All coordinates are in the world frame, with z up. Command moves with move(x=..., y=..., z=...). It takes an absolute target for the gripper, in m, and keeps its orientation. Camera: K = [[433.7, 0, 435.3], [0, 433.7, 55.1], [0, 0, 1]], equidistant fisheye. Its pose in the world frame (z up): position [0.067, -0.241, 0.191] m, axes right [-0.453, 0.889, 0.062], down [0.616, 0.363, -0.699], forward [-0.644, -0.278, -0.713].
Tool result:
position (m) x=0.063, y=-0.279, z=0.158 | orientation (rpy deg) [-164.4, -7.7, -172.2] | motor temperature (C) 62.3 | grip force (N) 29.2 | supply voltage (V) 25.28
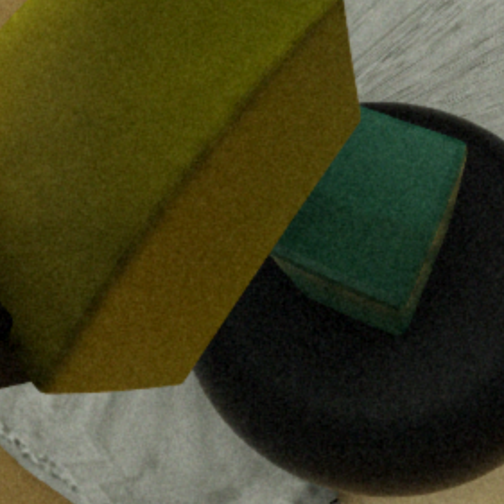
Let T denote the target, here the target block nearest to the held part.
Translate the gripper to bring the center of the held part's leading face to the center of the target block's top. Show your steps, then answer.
Now at x=0.063, y=-0.279, z=0.158
Move by x=-0.024, y=0.009, z=-0.034
x: 0.063 - 0.024 = 0.039
y: -0.279 + 0.009 = -0.270
z: 0.158 - 0.034 = 0.124
Answer: move(x=0.039, y=-0.270, z=0.124)
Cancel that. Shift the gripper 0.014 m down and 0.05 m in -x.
move(x=0.013, y=-0.279, z=0.144)
